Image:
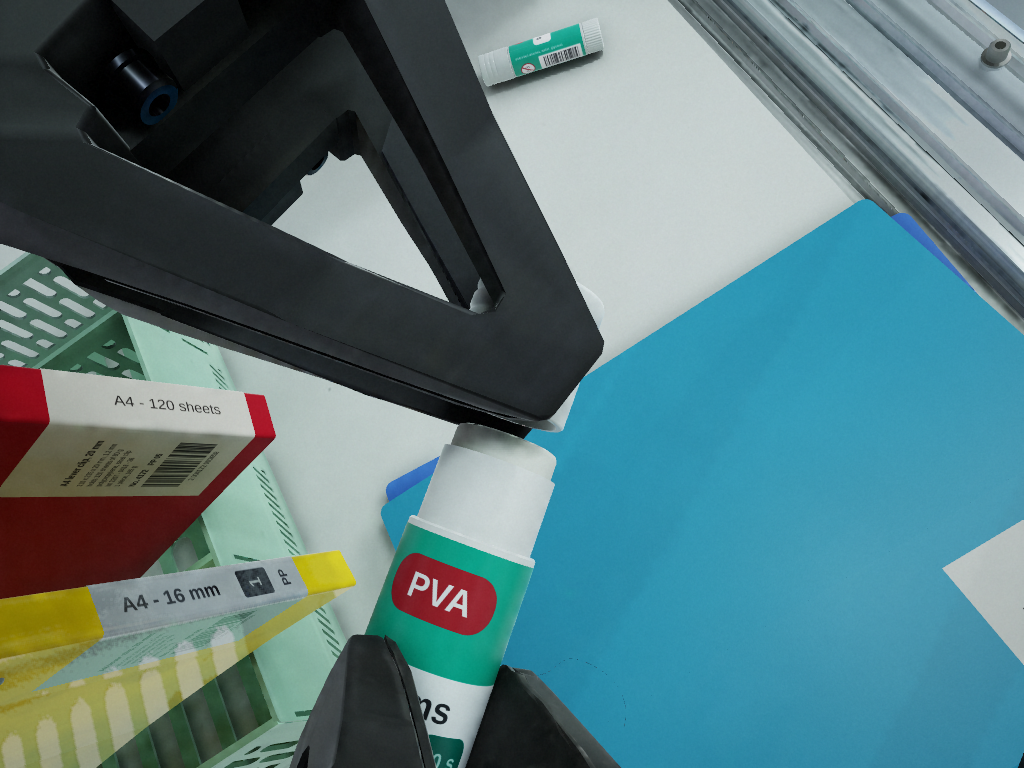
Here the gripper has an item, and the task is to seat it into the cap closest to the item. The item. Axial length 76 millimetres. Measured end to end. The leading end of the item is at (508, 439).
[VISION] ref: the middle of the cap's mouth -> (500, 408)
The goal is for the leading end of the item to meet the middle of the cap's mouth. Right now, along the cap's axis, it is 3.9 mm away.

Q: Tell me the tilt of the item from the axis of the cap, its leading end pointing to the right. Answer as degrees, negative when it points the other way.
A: 0

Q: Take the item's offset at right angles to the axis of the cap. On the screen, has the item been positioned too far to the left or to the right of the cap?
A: It has been positioned too far to the right.

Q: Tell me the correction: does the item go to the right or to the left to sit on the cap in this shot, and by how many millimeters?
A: To the left, 2.8 millimeters

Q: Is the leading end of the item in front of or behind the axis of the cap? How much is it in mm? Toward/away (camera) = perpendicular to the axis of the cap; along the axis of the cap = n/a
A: behind, 0.5 mm
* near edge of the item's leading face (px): (511, 433)
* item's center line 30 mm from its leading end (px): (436, 638)
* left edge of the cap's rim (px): (444, 387)
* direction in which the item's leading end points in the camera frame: [0.34, -0.92, 0.19]
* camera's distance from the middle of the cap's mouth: 11.3 cm
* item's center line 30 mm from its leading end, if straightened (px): (435, 637)
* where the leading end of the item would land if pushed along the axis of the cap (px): (517, 415)
